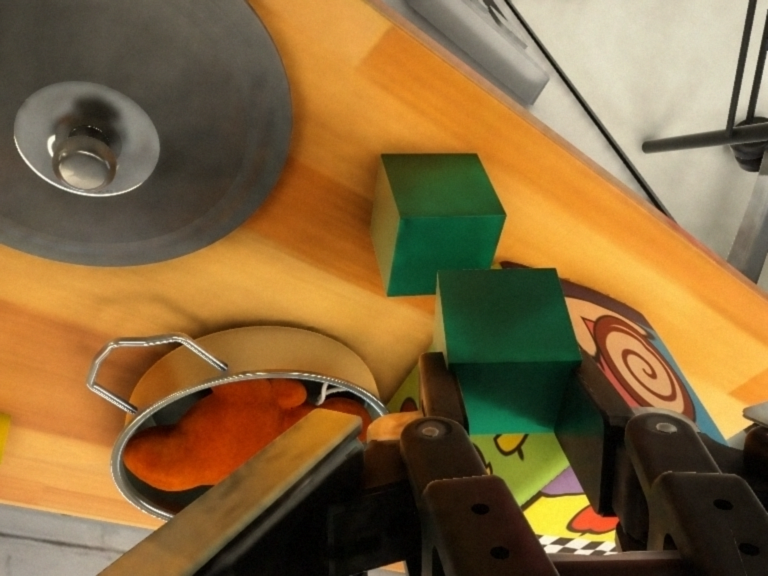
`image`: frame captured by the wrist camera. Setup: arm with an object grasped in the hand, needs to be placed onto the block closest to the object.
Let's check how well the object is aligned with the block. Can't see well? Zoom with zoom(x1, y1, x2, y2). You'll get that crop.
zoom(300, 160, 610, 470)
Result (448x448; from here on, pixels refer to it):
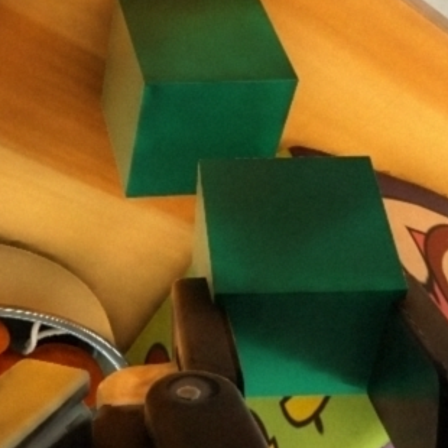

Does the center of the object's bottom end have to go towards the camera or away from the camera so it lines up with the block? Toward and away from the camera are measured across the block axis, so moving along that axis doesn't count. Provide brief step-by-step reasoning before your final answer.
Leading end at (276, 213), block at (209, 141)
Gap along the axis ≈ 18.3 mm
Pushed straight on, it lands at (248, 145)
Its miss has a component of 17.8 px away from the camera
Scale that way ≈ 3.64 px/mm
Offset = 17.8 / 3.64 = 4.9 mm
So: Towards

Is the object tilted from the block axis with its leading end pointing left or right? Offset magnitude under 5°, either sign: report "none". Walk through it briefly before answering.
Leading end at (276, 213)
20 mm back along its center line: (292, 302)
If it were straight, that would be at (310, 300)
The difference has a component of 18.2 px left
At about 6.05 px/mm, that's 18.2 / 6.05 = 3.0 mm
Its back end leans asin(3.0 / 20) = 9° that way, so its leading end points right
So: Right

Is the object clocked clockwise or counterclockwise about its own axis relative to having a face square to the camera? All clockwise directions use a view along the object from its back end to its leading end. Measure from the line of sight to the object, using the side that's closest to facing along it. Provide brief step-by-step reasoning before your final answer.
Across its leading end, its midline runs from (194, 215) to (357, 211)
Square to the camera, that would run from (195, 227) to (358, 199)
So it's rolled about 13° clockwise
So: Clockwise

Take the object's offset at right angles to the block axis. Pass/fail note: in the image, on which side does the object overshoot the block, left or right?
Right

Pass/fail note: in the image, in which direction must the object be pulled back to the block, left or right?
Left

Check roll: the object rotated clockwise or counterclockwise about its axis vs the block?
Counterclockwise

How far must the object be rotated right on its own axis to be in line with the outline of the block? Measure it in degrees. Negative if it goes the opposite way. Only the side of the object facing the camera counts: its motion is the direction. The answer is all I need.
7

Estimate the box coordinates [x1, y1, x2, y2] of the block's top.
[124, 78, 301, 199]

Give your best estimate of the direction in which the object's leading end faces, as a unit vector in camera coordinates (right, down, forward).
[-0.03, -0.72, 0.70]
